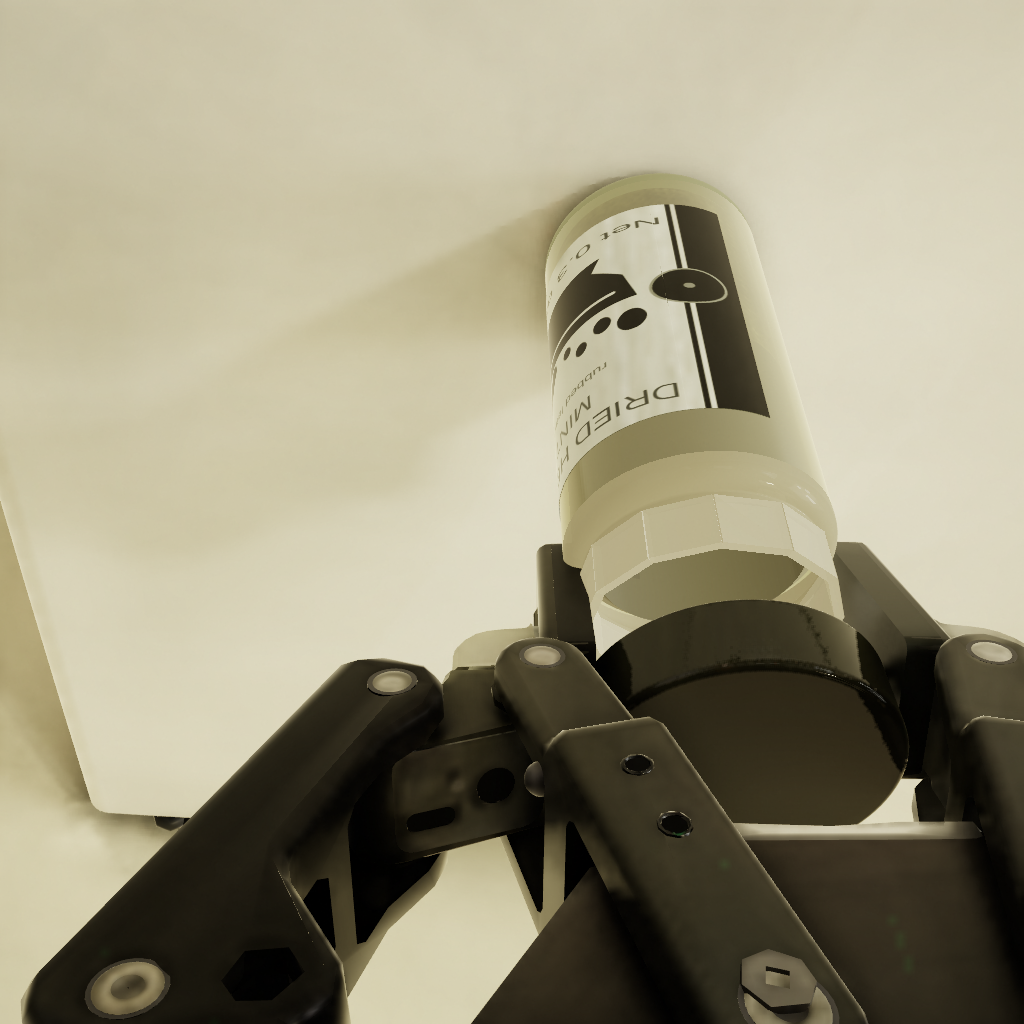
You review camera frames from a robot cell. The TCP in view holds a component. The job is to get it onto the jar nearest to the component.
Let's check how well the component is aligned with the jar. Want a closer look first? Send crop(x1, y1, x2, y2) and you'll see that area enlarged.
crop(450, 480, 900, 930)
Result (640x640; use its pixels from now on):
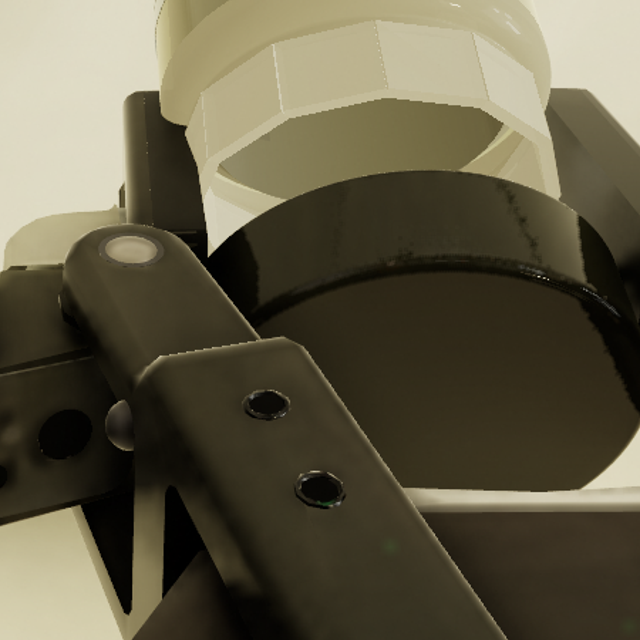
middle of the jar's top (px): (370,205)
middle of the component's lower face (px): (395,324)
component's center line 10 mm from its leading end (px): (412,405)
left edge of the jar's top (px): (188,233)
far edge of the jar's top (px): (387,298)
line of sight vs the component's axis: 52 degrees
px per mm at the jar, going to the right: 9.8
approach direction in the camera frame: [-0.02, -0.76, 0.65]
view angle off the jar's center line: 57 degrees
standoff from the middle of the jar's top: 11 mm
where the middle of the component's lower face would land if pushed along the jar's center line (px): (379,235)
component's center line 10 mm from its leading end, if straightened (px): (411,415)
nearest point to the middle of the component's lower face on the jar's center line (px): (386,295)
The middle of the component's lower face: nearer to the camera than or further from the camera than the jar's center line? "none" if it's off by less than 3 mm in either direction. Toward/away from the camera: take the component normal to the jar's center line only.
further
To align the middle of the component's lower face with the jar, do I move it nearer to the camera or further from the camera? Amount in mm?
6 mm nearer
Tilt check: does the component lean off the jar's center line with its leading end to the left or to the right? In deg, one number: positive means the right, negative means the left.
-1
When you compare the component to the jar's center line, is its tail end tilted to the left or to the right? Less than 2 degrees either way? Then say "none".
none
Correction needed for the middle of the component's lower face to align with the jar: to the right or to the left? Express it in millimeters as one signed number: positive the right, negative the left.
0
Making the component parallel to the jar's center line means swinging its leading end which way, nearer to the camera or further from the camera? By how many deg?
10 degrees nearer
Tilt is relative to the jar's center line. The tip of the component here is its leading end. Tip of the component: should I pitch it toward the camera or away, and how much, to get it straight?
Toward, 10°
